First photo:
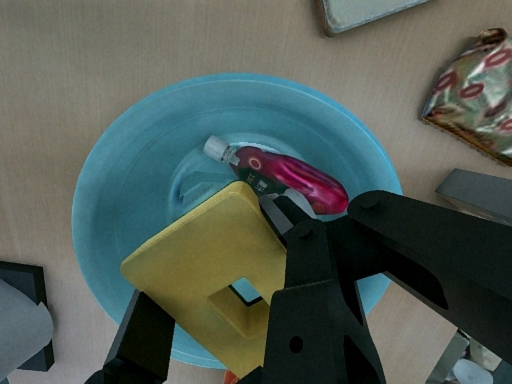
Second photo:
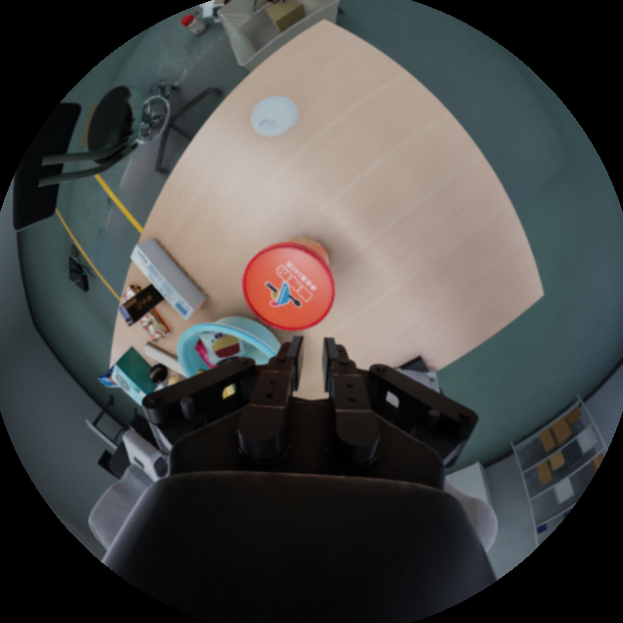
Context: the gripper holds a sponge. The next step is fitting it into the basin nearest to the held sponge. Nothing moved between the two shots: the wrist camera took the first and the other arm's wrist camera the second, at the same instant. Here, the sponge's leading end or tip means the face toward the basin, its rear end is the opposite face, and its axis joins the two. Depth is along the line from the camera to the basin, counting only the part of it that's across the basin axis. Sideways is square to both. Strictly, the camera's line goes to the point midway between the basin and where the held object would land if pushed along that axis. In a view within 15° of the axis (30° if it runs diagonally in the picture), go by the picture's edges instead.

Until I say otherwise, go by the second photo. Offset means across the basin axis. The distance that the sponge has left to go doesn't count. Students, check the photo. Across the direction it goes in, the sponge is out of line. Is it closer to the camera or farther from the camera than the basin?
Farther
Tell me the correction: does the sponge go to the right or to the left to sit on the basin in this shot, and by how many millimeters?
To the right, 3.9 millimeters
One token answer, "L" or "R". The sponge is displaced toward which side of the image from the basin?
L
